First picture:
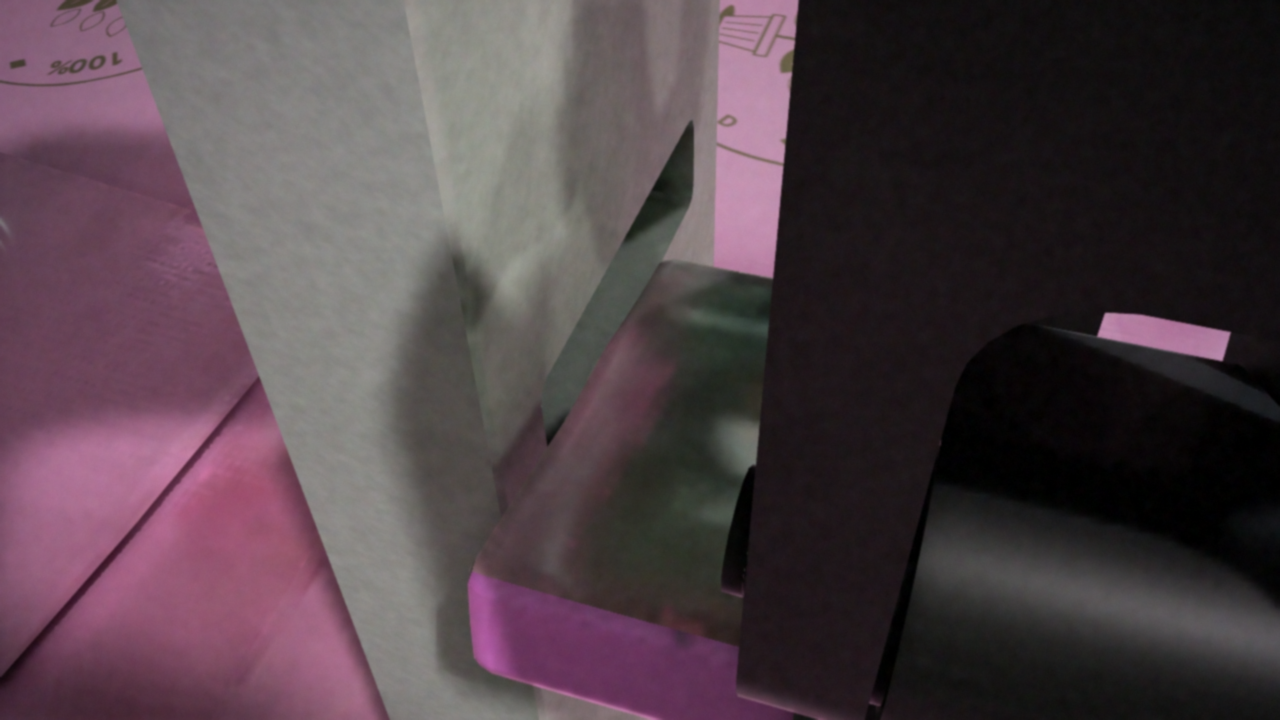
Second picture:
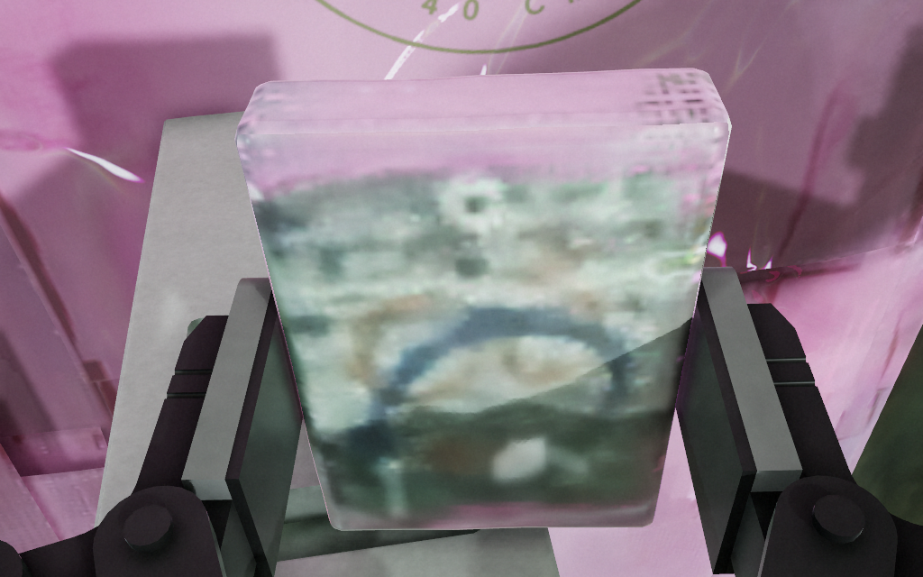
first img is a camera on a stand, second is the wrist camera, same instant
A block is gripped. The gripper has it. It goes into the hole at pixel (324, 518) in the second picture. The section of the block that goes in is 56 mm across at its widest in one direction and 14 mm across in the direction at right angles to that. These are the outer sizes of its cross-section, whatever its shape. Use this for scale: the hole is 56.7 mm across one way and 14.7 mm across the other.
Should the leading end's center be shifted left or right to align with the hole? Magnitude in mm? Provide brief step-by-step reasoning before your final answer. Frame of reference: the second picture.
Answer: Leading end at [491, 500], hole at [324, 518]
Gap along the axis ≈ 4.3 mm
Pushed straight in, it lands at [491, 514]
Its miss has a component of 165.8 px right
Scale that way ≈ 5.56 px/mm
Offset = 165.8 / 5.56 = 29.8 mm
Answer: left, 29.8 mm
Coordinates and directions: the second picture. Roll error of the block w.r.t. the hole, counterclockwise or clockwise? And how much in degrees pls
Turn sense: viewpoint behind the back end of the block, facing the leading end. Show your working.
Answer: Across its leading end, its midline runs from [335, 502] to [647, 498]
Matched to the hole, that would run from [335, 523] to [642, 478]
So it's rolled about 9° clockwise
Answer: clockwise, 9°
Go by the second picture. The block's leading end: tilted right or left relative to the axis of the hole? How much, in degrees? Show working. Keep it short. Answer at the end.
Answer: Leading end at [491, 500]
50 mm back along its center line: [485, 292]
If it were straight, that would be at [490, 297]
The difference has a component of 3.5 px left
At about 7.14 px/mm, that's 3.5 / 7.14 = 0.5 mm
Its back end leans asin(0.5 / 50) = 1° that way, so its leading end points right
Answer: right, 1°
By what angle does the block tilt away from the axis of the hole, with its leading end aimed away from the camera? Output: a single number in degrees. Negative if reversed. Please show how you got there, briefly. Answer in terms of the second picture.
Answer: Leading end at [491, 500]
50 mm back along its center line: [485, 292]
If it were straight, that would be at [490, 297]
The difference has a component of 4.9 px away from the camera
At about 5.05 px/mm, that's 4.9 / 5.05 = 1.0 mm
Its back end leans asin(1.0 / 50) = 1° that way, so its leading end points towards the camera
Answer: -1
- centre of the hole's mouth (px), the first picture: [629, 277]
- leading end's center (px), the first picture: [575, 430]
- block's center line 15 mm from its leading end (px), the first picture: [712, 463]
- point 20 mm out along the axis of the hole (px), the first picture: [783, 308]
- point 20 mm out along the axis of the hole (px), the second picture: [309, 451]
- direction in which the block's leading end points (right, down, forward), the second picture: [0.04, 0.74, 0.67]
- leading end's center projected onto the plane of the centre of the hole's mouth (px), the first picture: [537, 421]
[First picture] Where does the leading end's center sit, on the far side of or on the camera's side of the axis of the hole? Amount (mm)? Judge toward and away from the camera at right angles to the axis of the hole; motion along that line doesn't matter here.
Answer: camera's side, 23.6 mm
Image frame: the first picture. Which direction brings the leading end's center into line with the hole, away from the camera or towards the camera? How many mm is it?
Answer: away, 23.6 mm
